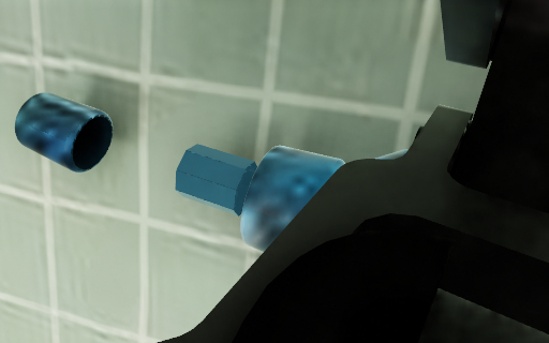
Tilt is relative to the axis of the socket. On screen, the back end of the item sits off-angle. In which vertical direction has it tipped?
Up
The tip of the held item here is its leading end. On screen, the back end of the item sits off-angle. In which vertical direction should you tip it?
Down
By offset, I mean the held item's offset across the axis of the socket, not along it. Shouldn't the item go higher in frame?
No
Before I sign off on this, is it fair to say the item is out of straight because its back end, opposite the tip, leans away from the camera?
No
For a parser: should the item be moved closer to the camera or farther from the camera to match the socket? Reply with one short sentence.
It should be moved farther from the camera.
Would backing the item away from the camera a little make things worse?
No
